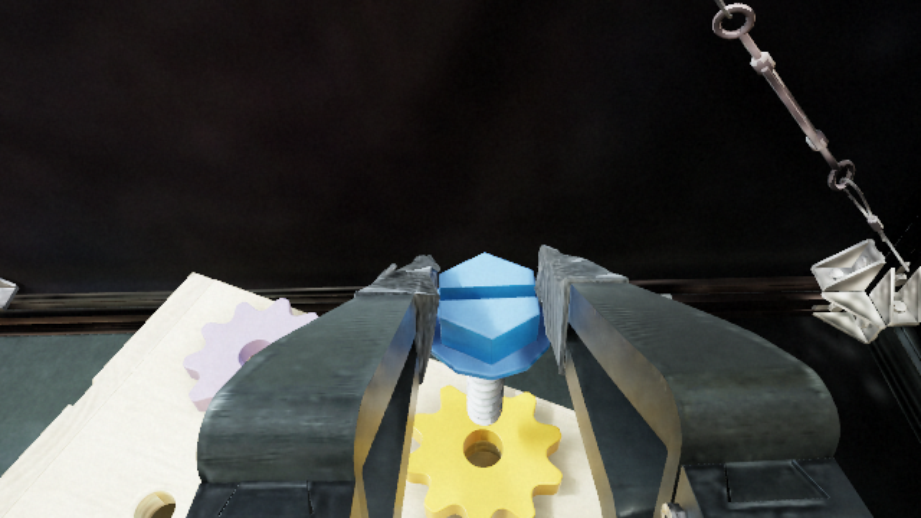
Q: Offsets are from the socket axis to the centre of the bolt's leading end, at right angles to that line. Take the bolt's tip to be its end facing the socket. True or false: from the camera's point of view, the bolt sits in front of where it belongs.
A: False

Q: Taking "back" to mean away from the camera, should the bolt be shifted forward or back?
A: forward

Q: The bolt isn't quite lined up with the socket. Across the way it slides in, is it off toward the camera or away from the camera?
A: away
